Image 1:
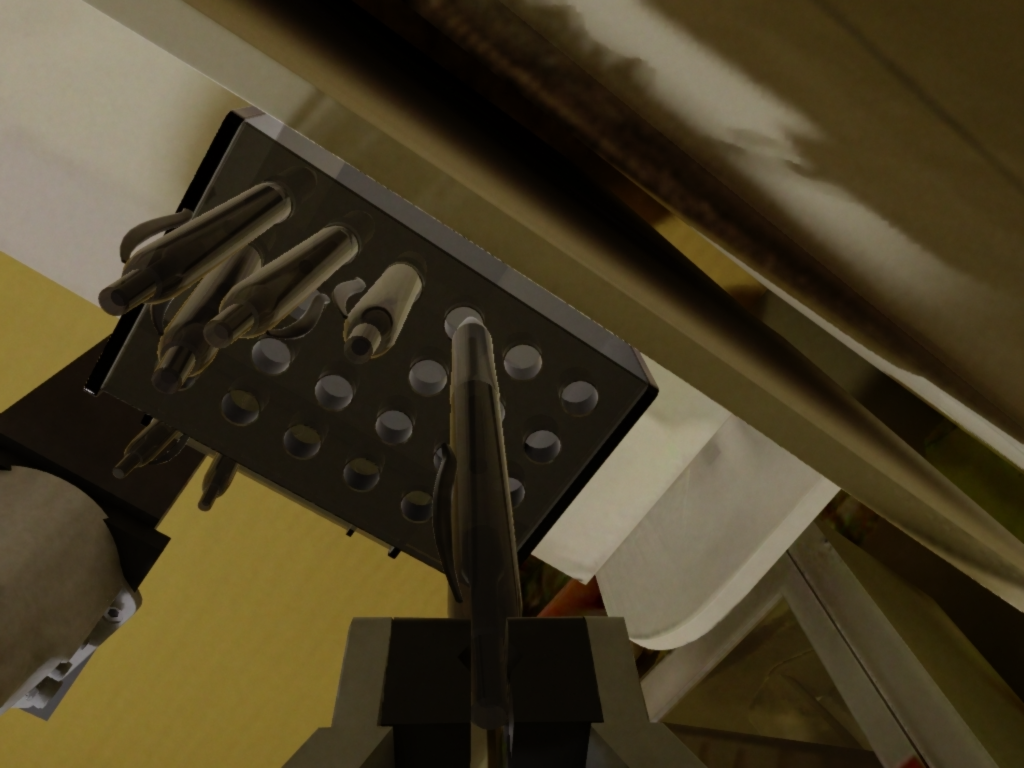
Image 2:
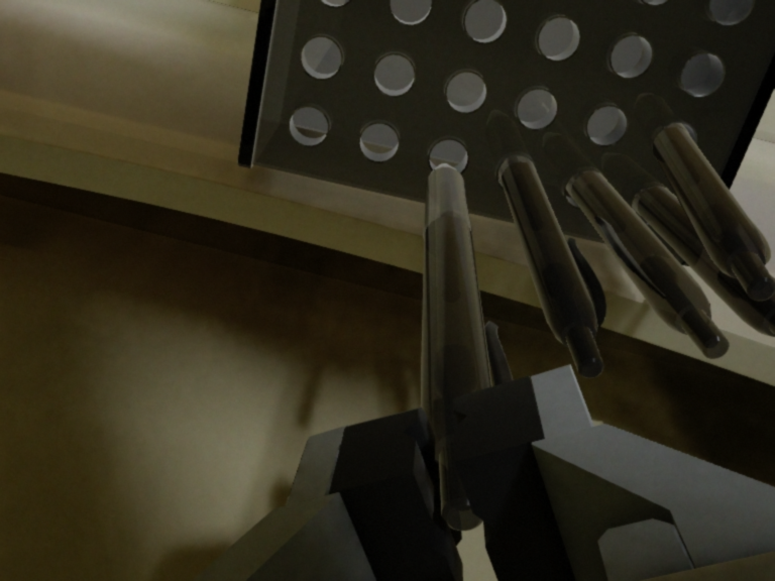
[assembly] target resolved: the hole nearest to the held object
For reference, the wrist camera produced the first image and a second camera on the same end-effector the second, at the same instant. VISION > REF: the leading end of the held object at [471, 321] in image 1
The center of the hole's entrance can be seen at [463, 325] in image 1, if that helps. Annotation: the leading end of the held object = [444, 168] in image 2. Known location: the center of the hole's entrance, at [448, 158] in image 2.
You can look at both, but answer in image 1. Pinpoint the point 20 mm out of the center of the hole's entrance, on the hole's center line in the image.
[462, 348]
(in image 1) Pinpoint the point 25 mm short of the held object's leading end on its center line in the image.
[472, 353]
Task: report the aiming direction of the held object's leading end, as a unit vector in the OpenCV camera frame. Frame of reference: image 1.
[-0.06, -0.39, 0.92]
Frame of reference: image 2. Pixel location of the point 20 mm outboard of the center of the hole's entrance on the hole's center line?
[452, 180]
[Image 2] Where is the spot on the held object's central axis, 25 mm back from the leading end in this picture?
[445, 196]
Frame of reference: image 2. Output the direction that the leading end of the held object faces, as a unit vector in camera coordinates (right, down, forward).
[0.05, -0.43, 0.90]
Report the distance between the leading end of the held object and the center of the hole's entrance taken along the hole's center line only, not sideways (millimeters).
2
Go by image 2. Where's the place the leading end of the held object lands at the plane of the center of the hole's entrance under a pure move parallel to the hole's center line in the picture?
[443, 166]
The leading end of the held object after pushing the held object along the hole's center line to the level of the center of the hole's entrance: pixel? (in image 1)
[471, 319]
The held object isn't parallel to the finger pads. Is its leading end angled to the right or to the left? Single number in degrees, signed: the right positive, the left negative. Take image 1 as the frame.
-1
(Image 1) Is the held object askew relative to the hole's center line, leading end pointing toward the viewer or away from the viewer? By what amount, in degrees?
1° toward
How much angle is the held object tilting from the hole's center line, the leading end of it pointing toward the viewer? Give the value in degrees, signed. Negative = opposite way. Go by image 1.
+1
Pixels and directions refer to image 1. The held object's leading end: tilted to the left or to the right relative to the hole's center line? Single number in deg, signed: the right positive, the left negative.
-1
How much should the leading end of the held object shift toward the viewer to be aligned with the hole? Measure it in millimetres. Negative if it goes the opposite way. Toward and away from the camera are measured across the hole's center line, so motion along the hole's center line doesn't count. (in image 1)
-2
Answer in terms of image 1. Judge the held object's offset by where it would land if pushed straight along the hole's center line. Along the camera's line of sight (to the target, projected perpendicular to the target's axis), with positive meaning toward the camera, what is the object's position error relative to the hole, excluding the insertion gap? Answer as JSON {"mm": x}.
{"mm": 2}
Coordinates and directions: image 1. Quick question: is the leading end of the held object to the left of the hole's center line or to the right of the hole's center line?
Right
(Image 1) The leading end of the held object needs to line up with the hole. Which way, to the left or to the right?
Left
